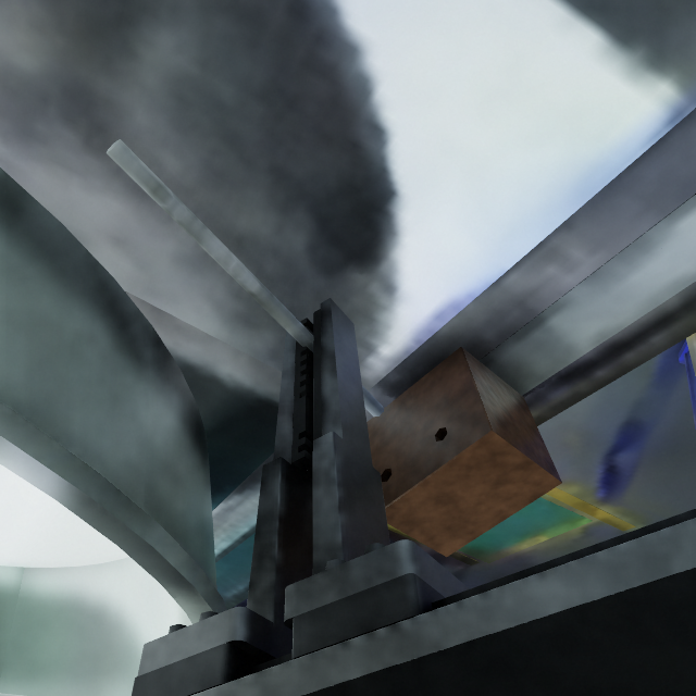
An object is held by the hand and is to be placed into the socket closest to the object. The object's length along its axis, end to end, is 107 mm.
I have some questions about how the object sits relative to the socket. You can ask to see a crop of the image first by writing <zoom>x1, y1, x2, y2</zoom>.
<zoom>340, 370, 480, 510</zoom>
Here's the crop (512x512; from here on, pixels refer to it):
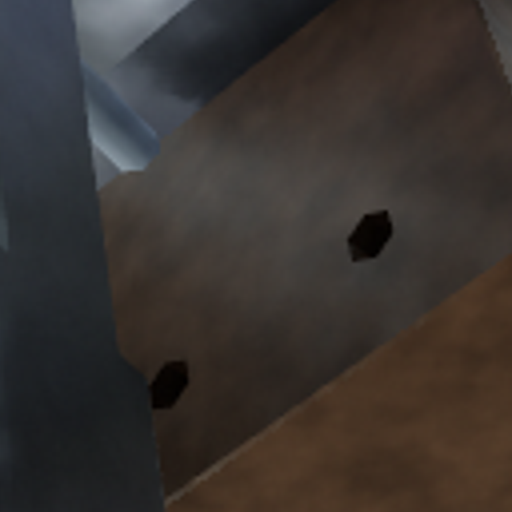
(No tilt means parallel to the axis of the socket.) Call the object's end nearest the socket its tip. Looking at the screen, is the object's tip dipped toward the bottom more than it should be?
Yes
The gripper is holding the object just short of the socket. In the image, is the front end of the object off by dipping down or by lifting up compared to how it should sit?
down
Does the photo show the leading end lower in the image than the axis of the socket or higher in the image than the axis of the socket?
lower
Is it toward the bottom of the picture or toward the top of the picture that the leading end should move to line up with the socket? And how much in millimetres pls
up, 5.3 mm
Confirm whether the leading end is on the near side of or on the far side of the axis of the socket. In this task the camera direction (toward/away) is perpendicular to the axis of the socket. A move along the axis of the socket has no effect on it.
far side
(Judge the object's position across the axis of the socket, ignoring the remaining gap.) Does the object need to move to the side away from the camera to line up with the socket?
No
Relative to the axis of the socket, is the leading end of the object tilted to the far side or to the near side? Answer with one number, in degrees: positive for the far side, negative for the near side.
7
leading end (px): [139, 152]
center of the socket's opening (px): [370, 236]
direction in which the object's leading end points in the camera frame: [0.57, 0.60, 0.56]
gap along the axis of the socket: 21.9 mm
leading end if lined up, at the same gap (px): [199, 118]
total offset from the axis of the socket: 7.0 mm
